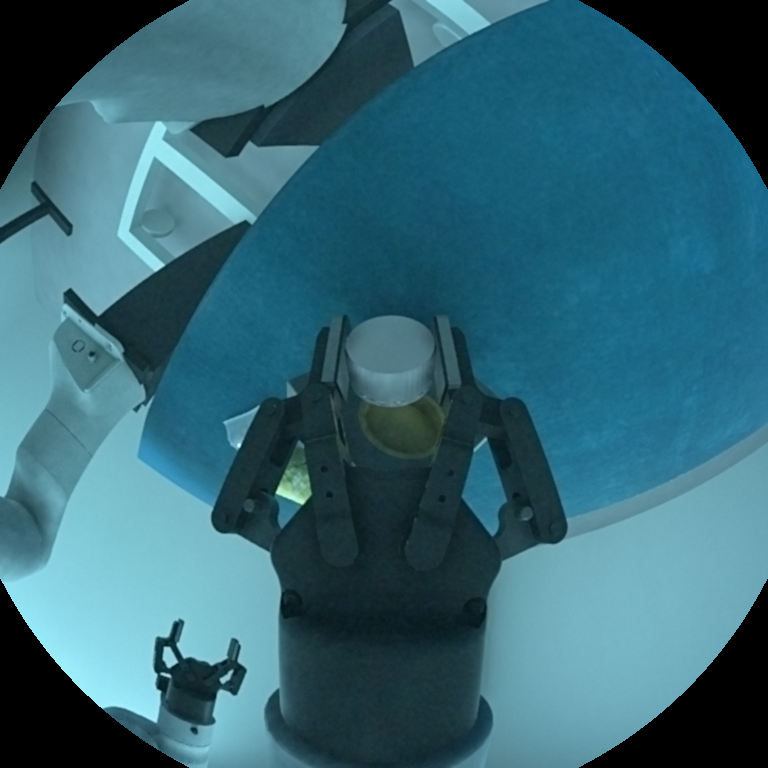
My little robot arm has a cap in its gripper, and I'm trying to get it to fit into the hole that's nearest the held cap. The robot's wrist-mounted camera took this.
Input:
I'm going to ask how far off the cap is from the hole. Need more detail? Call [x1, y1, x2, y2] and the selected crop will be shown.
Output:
[240, 260, 480, 500]
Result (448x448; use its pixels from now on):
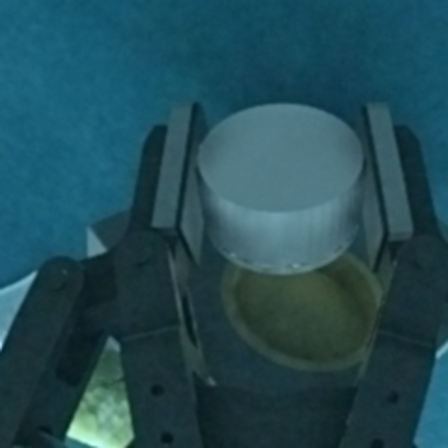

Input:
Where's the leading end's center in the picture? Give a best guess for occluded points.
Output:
[282, 212]

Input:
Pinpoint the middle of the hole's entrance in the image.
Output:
[307, 296]

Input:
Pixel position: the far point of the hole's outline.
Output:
[323, 246]

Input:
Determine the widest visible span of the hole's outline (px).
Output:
150 px

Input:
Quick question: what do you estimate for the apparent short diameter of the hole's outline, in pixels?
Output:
114 px

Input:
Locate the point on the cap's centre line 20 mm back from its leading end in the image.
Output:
[280, 155]

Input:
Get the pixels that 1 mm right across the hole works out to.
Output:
3.2

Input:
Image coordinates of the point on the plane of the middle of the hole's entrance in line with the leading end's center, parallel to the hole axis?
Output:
[257, 291]

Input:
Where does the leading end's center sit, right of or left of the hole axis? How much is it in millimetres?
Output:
left, 15.1 mm

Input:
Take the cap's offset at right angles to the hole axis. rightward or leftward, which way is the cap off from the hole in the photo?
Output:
leftward

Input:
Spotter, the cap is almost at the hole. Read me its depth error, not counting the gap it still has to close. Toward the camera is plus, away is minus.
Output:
+5.3 mm

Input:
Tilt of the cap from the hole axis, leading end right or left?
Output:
right

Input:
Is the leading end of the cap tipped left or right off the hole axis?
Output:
right

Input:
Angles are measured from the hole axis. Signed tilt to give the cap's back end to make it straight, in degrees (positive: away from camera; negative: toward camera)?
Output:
+7°

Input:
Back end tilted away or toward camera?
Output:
toward

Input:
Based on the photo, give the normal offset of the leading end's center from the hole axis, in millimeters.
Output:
16.0 mm
